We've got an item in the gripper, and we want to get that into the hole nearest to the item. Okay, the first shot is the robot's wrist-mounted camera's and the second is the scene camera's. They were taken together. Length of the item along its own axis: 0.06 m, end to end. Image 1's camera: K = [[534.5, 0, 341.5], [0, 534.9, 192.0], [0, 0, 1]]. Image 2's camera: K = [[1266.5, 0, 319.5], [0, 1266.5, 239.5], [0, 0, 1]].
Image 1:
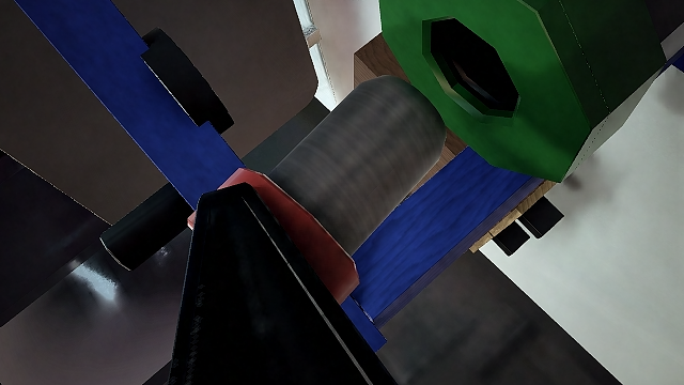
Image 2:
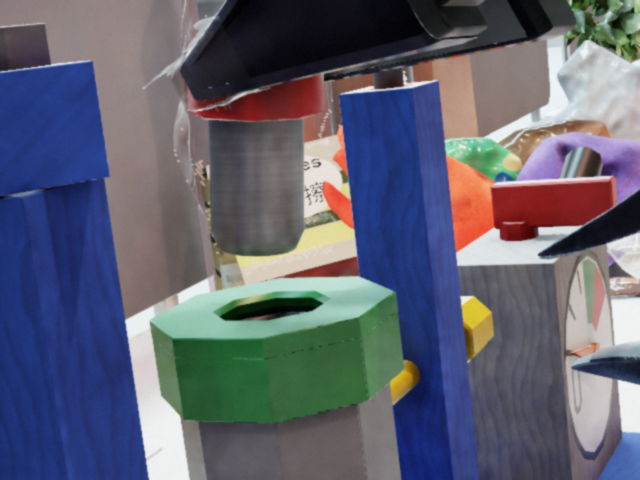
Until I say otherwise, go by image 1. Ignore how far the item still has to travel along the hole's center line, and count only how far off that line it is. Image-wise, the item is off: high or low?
High
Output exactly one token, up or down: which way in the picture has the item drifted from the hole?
up
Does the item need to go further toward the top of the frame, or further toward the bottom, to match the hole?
Further toward the bottom
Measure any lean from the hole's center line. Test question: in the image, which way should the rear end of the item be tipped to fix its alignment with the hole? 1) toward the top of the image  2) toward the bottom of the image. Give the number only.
1
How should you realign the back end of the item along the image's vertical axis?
Tilt it up
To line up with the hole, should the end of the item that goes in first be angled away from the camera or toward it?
toward
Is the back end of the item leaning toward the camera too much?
Yes
